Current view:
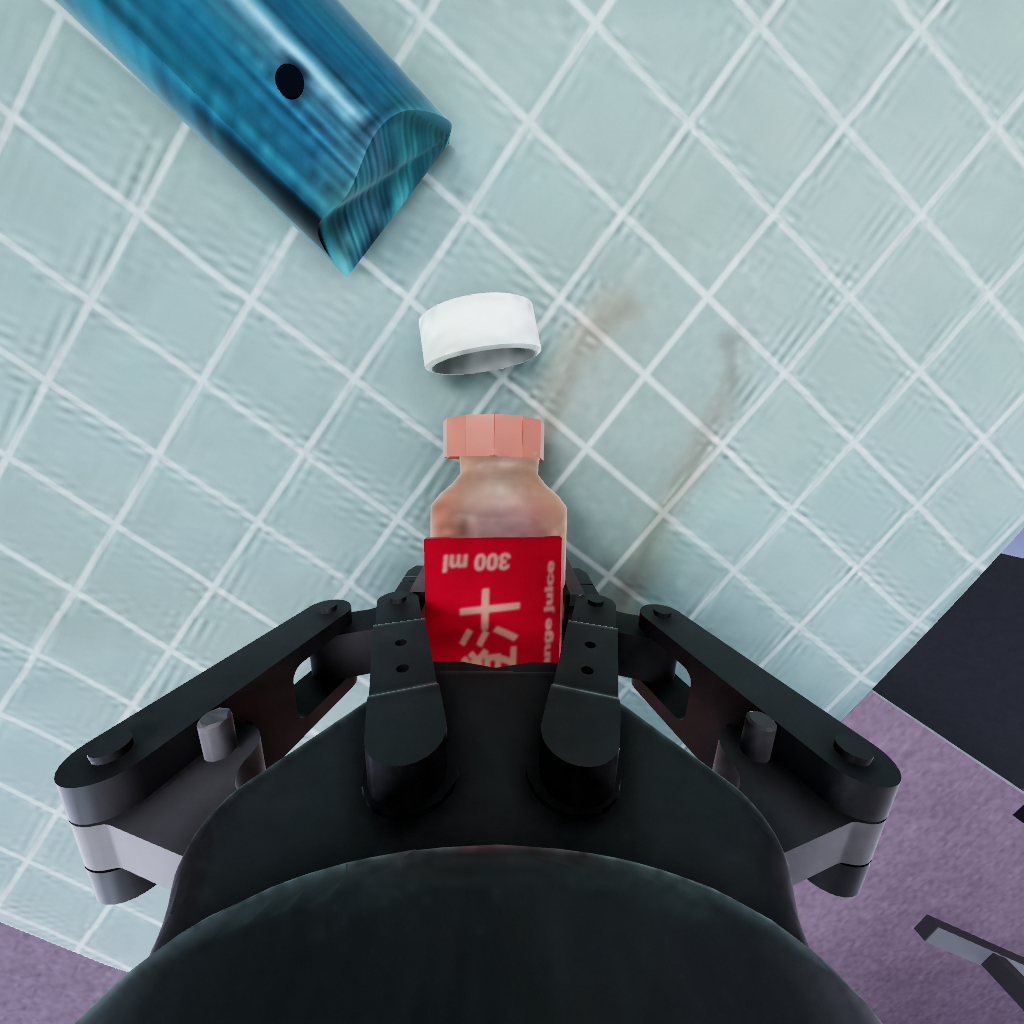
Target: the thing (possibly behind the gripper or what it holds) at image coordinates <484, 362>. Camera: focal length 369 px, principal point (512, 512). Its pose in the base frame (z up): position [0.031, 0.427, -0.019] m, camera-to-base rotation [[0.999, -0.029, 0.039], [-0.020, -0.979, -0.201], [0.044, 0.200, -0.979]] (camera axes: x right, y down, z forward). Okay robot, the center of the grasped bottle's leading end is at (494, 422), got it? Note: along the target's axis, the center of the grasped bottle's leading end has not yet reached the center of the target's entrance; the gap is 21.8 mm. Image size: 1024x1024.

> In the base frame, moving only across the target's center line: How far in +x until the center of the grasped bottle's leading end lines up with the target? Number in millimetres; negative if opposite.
+0.1
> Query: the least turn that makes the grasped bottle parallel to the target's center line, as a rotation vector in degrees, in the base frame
[6, 1, 11]
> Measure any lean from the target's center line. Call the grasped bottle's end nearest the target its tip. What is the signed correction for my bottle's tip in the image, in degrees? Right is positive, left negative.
-10°
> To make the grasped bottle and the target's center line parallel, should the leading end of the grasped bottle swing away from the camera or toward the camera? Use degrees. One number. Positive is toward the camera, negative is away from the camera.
+7
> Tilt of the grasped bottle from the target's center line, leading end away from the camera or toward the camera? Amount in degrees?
away, 7 degrees
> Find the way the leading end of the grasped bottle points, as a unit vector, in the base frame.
[0.04, 0.99, -0.11]
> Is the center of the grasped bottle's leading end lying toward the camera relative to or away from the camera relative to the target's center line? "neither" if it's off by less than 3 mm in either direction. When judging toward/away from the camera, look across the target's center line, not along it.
toward
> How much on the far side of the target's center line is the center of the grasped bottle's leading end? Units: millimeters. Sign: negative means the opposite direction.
-5.0
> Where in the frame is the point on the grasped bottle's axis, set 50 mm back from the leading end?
(492, 559)
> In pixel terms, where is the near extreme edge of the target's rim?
(482, 350)
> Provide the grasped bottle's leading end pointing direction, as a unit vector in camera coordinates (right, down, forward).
[0.02, -1.00, -0.09]
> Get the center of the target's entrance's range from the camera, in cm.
14.5 cm
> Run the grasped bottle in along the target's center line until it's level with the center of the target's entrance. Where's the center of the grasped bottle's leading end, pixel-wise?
(483, 359)
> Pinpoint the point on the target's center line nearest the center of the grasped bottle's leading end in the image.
(494, 423)
